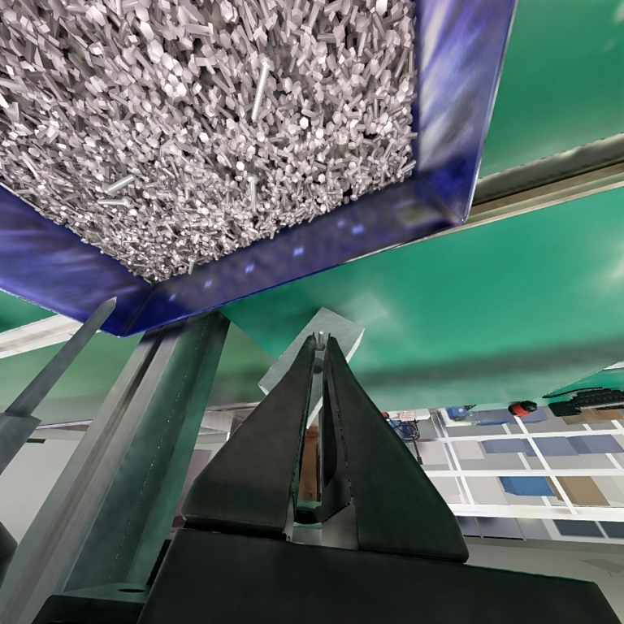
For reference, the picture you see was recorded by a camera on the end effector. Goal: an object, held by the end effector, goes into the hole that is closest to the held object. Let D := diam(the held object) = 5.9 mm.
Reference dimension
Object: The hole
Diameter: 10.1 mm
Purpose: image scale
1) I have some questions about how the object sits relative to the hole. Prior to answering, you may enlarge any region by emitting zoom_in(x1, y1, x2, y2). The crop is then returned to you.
zoom_in(260, 300, 360, 400)
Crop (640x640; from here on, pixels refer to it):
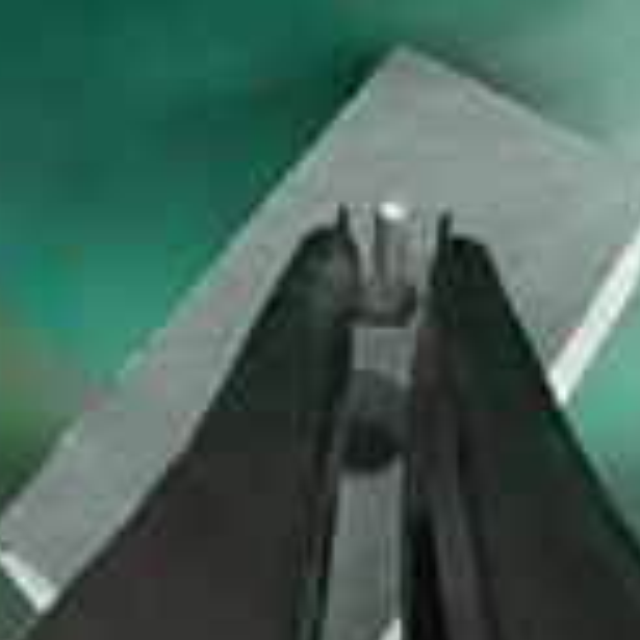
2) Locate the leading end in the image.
[385, 310]
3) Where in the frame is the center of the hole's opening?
[360, 422]
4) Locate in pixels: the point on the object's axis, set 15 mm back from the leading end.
[390, 227]
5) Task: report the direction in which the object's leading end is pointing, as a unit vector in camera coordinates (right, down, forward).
[0.01, 0.60, 0.80]
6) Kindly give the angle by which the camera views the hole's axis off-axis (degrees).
22
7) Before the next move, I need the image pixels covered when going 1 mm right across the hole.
9.5
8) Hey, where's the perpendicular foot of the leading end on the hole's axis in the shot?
[358, 327]
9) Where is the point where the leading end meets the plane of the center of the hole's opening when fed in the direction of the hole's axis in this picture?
[383, 406]
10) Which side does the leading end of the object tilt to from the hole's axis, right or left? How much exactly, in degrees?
1 degree left
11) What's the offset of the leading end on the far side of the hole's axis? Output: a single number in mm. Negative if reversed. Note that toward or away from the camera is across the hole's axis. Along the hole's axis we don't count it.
1.7
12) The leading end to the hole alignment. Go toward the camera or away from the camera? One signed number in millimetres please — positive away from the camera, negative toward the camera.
-1.7
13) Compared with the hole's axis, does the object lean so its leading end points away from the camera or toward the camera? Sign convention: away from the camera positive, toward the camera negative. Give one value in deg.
0
